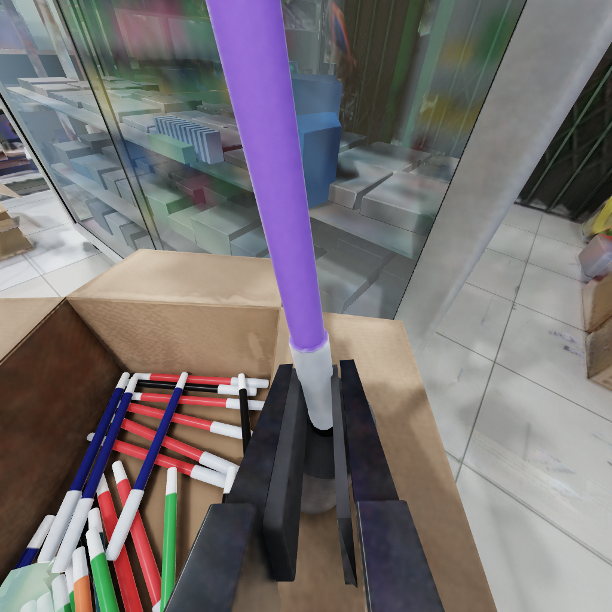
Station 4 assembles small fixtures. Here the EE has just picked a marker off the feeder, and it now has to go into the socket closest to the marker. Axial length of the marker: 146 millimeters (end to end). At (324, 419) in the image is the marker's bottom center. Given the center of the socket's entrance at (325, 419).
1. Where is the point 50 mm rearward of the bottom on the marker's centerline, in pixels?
(302, 305)

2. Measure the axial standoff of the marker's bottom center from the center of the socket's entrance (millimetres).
1.1 mm

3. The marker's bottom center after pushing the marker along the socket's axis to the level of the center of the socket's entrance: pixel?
(323, 420)

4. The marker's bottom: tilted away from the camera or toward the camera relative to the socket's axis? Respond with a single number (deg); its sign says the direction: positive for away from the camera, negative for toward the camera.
-1

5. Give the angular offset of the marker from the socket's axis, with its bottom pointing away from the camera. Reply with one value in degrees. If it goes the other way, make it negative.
-1

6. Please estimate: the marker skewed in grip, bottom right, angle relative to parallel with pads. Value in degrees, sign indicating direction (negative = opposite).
0

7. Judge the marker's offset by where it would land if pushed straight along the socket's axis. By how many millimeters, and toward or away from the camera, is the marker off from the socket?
0.7 mm toward the camera.

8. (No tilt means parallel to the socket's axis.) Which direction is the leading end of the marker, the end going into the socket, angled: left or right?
right
